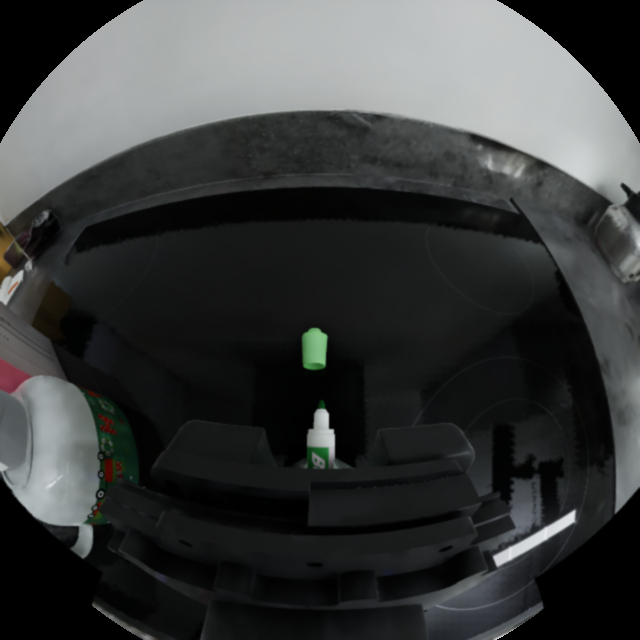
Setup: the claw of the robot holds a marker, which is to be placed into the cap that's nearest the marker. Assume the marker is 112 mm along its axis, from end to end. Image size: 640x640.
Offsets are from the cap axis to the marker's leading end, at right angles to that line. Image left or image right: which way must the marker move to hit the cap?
Image left
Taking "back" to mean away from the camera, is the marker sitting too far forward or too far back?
too far forward
